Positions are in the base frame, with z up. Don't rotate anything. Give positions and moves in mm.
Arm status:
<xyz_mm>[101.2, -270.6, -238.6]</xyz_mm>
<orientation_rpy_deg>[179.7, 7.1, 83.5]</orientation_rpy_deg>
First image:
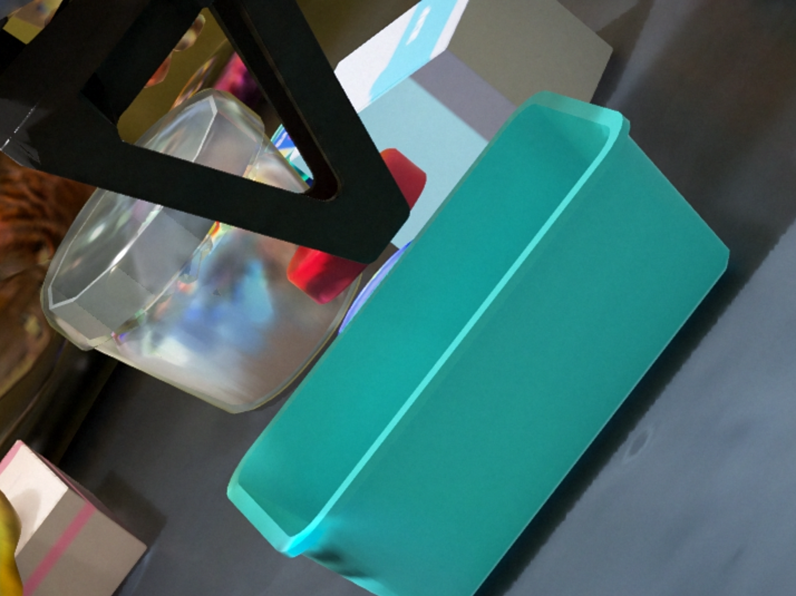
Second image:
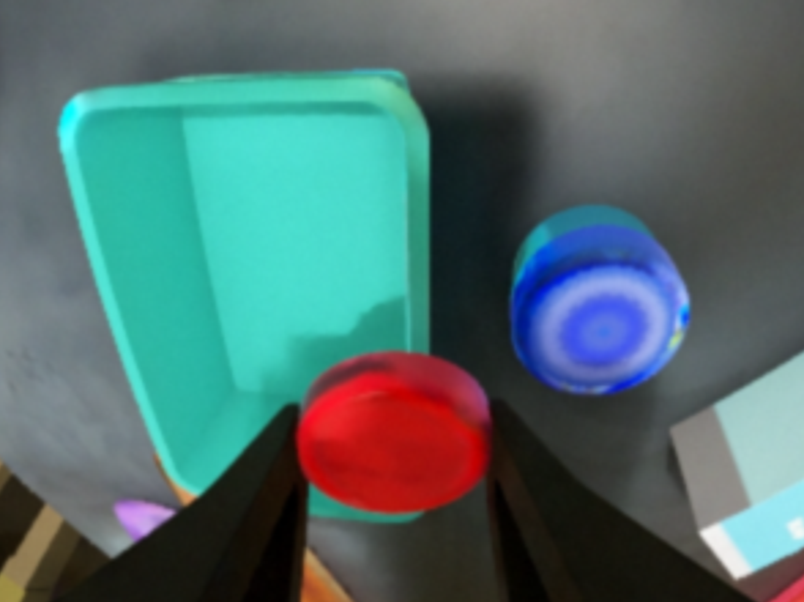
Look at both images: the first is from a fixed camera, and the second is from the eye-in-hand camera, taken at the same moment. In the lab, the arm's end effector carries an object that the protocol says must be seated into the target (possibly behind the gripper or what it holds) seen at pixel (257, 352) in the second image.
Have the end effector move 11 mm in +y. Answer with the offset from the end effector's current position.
[0.0, 11.0, 0.0]
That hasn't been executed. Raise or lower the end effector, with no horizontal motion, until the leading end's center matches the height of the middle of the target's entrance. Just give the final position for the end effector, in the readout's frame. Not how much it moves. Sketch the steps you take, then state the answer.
Now at [101.2, -270.6, -238.6]
Move by [0.0, 0.0, -8.6]
x: 101.2 + 0.0 = 101.2
y: -270.6 + 0.0 = -270.6
z: -238.6 - 8.6 = -247.2
Answer: [101.2, -270.6, -247.2]
